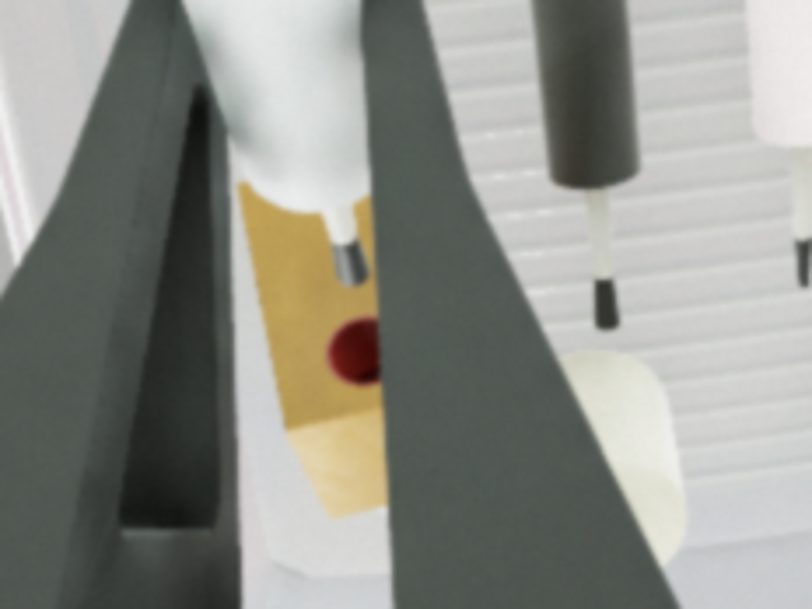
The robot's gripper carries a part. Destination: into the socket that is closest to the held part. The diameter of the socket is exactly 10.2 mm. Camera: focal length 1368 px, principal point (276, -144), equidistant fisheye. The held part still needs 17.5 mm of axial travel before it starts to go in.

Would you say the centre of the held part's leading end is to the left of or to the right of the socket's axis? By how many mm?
Right, 2 mm
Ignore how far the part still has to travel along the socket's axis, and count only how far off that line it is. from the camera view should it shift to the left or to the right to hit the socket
to the left
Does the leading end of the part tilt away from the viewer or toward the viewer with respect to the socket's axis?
Away
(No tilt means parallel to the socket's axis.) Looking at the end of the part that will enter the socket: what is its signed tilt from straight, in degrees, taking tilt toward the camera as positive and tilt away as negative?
-1.8°
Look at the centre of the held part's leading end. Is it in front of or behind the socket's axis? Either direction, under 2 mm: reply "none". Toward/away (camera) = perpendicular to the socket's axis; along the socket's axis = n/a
Behind
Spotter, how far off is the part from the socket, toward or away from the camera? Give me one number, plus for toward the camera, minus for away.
-2 mm
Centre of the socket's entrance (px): (365, 350)
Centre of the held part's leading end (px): (353, 272)
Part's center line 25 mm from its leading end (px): (326, 171)
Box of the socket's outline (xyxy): [329, 319, 401, 383]
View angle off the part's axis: 29.6 deg
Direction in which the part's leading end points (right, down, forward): [0.17, 0.71, 0.68]
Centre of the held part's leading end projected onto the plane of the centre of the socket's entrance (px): (372, 332)
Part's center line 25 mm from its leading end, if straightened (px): (319, 167)
